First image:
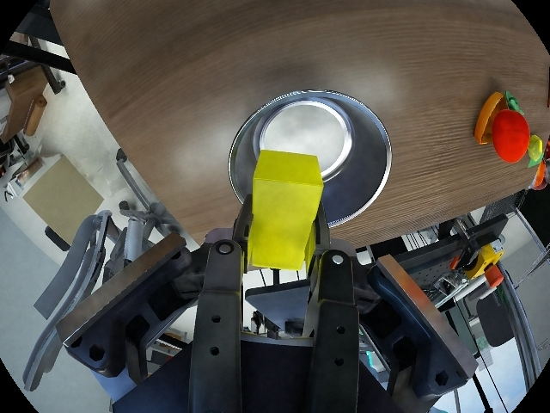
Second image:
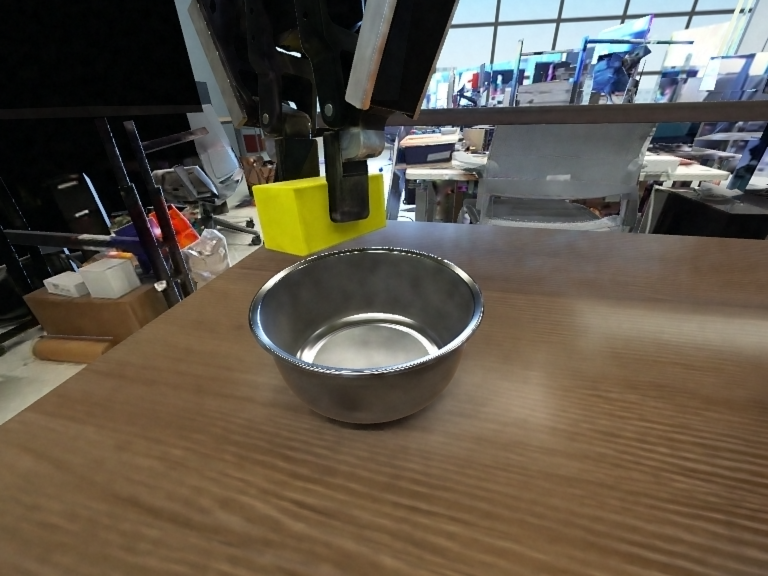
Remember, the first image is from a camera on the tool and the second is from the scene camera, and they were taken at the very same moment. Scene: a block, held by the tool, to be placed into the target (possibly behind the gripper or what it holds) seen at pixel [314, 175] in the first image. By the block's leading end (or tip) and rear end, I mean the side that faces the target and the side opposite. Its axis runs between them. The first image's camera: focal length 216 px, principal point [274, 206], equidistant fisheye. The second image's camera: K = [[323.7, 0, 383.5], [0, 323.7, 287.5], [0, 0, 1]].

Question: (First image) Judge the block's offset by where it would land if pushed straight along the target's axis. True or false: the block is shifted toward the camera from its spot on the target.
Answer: True

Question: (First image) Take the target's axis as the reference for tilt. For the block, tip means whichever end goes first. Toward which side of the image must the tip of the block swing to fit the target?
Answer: Left

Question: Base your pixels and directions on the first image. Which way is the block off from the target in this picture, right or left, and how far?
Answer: Left, 21.6 mm

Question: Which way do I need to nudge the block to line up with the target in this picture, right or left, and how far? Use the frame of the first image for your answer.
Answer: Right, 21.6 mm

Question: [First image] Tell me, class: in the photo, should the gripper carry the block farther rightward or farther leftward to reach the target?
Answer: It should carry it farther rightward.

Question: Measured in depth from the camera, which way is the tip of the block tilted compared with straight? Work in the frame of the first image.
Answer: Away from the camera
